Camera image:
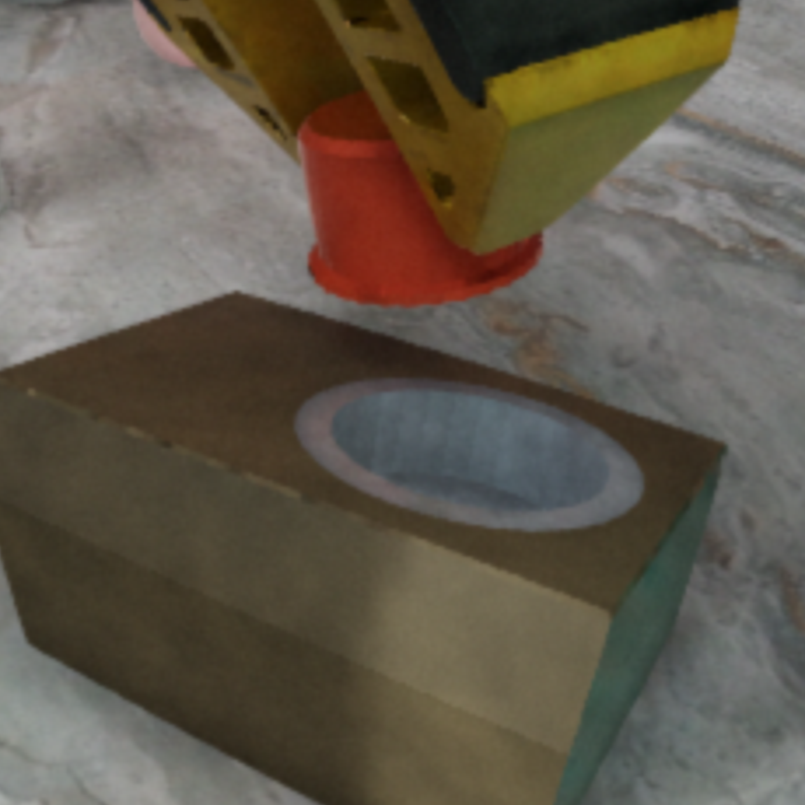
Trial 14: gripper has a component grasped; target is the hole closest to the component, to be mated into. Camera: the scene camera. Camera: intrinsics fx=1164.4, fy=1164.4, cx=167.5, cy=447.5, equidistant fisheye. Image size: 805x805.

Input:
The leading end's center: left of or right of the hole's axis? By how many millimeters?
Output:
Left, 10.0 mm
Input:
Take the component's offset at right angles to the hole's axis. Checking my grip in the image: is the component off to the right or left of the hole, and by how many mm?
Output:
Left, 10.0 mm
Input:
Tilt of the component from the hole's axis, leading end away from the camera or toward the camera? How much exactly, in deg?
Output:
Away, 11 degrees
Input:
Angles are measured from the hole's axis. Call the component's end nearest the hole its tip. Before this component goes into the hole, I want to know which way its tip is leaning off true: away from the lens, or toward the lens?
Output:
Away from the lens
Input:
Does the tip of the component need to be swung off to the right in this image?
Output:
No.
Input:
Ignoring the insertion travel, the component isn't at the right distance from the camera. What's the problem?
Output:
It's too far from the camera.
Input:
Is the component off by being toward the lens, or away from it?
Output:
Away from the lens, 23.0 mm.
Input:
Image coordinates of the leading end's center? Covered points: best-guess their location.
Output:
(426, 254)
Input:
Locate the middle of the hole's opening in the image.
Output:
(471, 444)
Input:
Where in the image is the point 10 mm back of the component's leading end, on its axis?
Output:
(417, 186)
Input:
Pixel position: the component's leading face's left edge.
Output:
(310, 261)
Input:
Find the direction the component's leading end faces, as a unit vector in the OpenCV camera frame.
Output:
[0.21, 0.84, 0.51]
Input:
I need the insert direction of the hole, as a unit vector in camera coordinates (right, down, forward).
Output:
[-0.08, 0.91, 0.41]
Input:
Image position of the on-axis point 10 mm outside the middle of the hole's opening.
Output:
(485, 369)
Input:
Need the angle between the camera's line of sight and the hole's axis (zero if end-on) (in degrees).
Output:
68 degrees
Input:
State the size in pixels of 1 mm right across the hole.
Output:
8.0
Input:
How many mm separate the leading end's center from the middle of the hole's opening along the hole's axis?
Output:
17.3 mm
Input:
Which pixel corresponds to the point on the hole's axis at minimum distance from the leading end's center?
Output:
(496, 311)
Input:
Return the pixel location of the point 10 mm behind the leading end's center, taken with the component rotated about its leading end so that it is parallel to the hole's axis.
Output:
(436, 183)
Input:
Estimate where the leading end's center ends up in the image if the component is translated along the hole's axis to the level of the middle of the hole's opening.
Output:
(408, 370)
